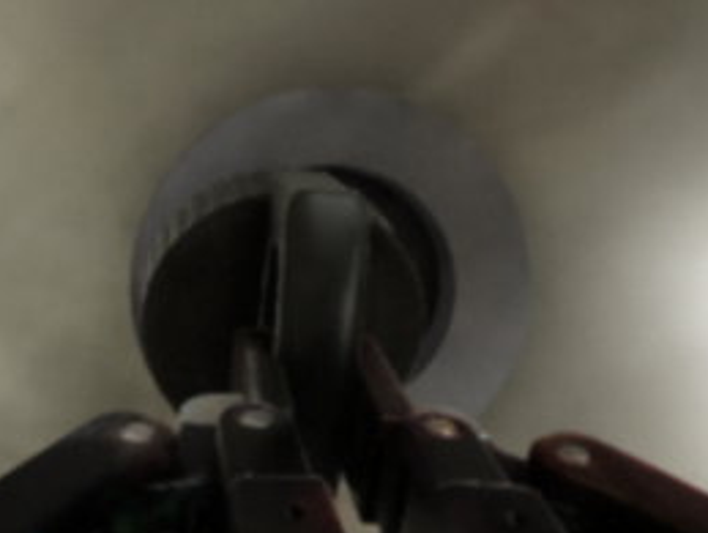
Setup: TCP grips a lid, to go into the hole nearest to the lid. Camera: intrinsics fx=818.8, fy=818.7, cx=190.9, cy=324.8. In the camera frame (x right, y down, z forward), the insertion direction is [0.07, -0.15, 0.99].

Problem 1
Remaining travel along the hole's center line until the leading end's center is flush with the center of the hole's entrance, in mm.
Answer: Unclear when looking along the axis: roughly 3 to 27 mm. A side view would settle it.
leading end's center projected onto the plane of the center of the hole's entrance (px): (271, 290)
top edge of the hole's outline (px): (330, 163)
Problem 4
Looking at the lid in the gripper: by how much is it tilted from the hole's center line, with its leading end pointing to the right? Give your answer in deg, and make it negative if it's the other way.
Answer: -5
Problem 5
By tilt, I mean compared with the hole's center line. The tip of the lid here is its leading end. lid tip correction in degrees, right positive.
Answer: 5
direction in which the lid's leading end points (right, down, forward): [-0.02, -0.40, 0.91]
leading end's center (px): (273, 297)
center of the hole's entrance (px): (327, 291)
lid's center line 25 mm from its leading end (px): (285, 337)
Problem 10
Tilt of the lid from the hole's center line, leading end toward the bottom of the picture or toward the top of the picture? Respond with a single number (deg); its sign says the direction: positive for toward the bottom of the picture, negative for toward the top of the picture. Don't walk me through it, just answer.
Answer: -15
